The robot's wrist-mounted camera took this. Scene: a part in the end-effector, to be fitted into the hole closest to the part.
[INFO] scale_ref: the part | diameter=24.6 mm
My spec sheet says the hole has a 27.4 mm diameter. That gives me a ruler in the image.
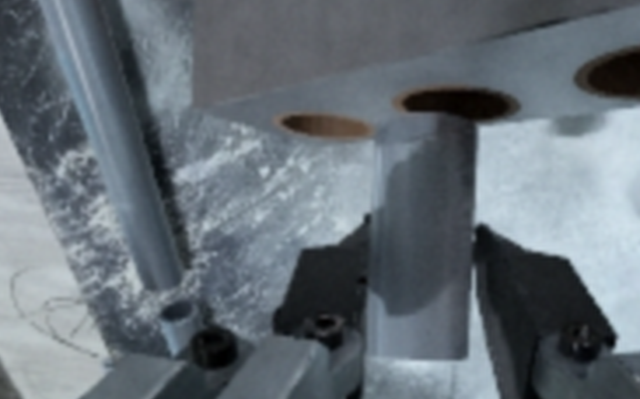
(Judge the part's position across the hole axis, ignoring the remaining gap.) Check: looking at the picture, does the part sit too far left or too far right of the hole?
Too far left
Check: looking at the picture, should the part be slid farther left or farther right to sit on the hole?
Farther right
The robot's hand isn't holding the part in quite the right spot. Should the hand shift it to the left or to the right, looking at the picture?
It should shift it to the right.
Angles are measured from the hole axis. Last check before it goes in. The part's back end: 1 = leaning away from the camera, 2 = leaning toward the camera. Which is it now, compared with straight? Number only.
2
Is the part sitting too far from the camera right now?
No
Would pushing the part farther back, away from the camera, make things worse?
No
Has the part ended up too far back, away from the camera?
No
